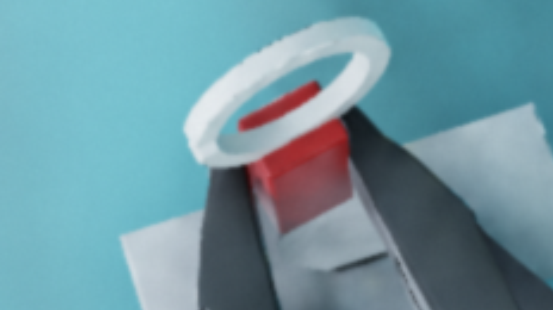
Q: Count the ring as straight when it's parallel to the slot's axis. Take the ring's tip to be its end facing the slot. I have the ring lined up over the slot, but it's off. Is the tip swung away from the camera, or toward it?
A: Away from the camera.

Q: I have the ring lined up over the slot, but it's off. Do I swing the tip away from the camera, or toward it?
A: Toward the camera.

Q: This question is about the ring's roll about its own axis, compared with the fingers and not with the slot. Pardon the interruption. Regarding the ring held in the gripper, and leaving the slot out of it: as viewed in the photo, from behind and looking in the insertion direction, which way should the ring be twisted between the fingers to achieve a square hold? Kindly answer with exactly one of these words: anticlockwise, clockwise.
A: clockwise

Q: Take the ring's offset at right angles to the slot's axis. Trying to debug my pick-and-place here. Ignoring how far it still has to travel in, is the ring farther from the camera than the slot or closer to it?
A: Farther

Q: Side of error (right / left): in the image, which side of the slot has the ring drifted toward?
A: Left

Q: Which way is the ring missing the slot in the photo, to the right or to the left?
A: It's missing it to the left.
